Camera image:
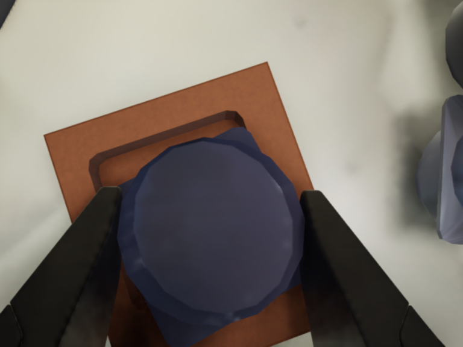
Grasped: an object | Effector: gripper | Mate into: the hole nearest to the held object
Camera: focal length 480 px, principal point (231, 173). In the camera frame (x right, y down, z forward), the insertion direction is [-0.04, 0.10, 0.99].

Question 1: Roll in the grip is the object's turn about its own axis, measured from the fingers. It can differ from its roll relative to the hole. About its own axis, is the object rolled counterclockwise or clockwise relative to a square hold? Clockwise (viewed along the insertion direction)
counterclockwise
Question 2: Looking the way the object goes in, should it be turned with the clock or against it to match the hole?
With it
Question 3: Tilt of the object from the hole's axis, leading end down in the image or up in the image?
down
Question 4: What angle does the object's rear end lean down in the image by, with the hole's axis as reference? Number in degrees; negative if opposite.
-5
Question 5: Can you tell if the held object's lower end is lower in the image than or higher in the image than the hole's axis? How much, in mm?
lower, 6.6 mm
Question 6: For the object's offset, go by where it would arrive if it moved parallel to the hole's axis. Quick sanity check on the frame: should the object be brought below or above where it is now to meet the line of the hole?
Above
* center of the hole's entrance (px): (188, 208)
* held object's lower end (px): (210, 233)
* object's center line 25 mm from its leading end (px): (213, 226)
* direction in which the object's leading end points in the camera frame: [-0.07, 0.18, 0.98]
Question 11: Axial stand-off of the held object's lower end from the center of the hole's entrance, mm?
Unclear when looking along the axis: roughly 1 to 15 mm. A side view would help.
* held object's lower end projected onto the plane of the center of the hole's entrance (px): (210, 233)
